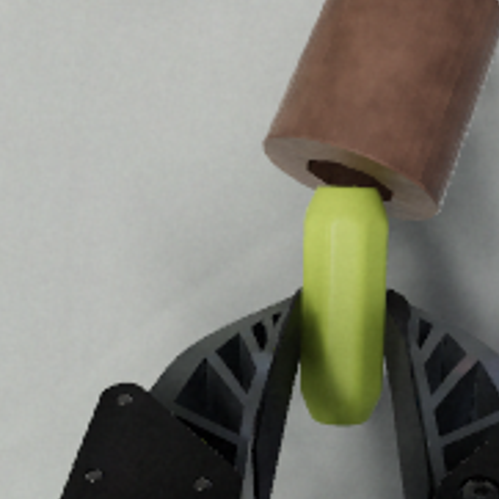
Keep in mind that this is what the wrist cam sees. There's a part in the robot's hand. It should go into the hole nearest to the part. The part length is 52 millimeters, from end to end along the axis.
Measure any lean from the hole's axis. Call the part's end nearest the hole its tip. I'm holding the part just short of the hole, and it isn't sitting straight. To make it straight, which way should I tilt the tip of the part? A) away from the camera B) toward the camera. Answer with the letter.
A

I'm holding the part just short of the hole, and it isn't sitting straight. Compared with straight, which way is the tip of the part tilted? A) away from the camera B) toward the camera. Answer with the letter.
B

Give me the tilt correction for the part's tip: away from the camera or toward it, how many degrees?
Away from the camera, 15.7°

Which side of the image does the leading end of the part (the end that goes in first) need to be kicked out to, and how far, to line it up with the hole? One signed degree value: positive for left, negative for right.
-19.8°

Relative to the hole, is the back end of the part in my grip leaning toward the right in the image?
Yes

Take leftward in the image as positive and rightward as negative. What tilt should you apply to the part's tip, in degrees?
-19.8°
